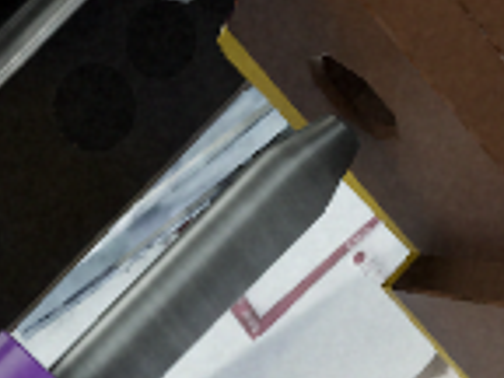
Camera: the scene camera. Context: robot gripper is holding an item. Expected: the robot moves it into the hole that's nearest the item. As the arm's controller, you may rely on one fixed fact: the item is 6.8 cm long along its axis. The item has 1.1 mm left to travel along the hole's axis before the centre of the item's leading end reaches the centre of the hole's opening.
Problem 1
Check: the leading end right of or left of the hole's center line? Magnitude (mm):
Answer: 1.2 mm right
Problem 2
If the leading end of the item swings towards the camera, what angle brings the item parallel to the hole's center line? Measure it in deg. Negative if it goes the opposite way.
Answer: -8
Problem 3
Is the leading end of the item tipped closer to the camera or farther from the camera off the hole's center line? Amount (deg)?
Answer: 8° closer
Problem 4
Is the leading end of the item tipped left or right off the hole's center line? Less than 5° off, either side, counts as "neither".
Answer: neither
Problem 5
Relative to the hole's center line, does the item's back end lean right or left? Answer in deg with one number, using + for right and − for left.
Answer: -1
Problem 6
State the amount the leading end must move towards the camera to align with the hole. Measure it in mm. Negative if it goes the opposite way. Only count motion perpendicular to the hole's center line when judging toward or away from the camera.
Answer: 3.3
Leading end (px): [346, 127]
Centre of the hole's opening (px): [353, 97]
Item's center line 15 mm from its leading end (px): [211, 264]
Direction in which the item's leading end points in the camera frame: [0.70, -0.71, -0.01]
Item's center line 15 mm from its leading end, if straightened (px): [218, 264]
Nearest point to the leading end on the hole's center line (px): [344, 107]
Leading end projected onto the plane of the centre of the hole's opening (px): [355, 117]
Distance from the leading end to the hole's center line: 3.5 mm
